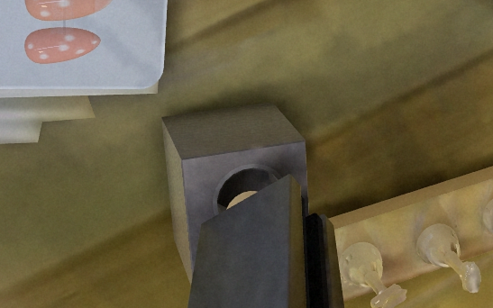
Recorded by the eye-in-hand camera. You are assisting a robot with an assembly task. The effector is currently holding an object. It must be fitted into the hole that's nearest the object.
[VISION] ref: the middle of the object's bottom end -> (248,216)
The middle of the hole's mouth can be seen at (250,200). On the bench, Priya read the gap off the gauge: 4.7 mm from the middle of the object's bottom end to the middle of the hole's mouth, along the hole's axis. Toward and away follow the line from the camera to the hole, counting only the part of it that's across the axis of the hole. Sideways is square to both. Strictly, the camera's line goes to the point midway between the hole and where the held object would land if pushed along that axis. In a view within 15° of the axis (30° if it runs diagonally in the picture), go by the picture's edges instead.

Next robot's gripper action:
Swing the object's back end 12° left, pivoting on its leading end. Shift the object 2.3 mm right. Then slide it straight in.
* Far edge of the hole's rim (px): (265,226)
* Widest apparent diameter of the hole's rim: 68 px
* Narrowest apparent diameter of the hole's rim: 60 px
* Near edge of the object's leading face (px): (236,195)
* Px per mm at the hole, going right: 4.4
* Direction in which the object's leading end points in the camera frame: [-0.50, -0.18, 0.85]
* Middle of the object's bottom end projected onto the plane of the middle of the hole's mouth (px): (244,208)
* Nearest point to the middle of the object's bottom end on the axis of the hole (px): (255,208)
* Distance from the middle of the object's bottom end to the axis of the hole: 2.5 mm
